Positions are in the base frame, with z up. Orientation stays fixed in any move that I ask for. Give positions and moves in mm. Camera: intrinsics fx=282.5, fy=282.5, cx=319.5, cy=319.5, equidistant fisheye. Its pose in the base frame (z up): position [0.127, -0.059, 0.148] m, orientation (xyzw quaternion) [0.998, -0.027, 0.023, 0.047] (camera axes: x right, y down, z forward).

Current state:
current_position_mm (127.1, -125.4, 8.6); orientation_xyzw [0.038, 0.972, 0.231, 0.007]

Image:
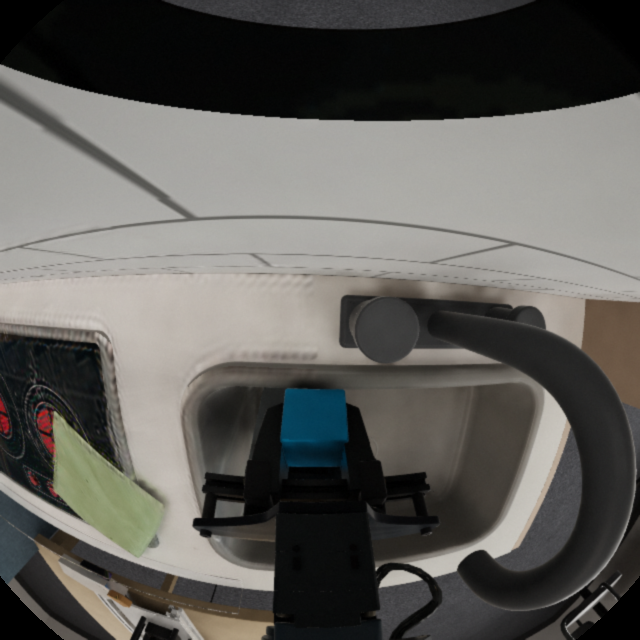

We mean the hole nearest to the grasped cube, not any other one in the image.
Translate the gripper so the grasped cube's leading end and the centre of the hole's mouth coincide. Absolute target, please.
(119.7, -130.0, 5.1)

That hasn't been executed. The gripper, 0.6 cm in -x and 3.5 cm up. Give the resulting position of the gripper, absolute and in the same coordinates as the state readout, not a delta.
(121.1, -125.4, 43.6)
